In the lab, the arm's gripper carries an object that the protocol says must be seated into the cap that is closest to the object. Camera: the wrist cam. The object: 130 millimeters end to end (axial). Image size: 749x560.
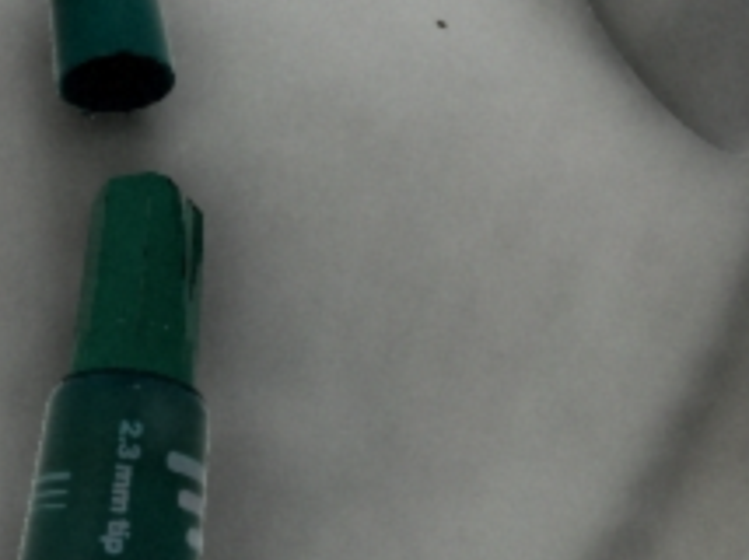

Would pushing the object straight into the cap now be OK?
Not yet. Swing the object's rear end 10 deg right and 16 deg to the far side, pivoting on its leading end. Shift the object 3 mm left. Then slide it straight in.
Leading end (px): (148, 206)
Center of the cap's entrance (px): (115, 84)
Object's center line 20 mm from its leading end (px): (136, 335)
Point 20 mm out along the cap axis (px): (130, 206)
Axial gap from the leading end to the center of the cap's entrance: 20 mm
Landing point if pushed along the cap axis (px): (132, 84)
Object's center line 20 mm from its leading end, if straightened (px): (163, 347)
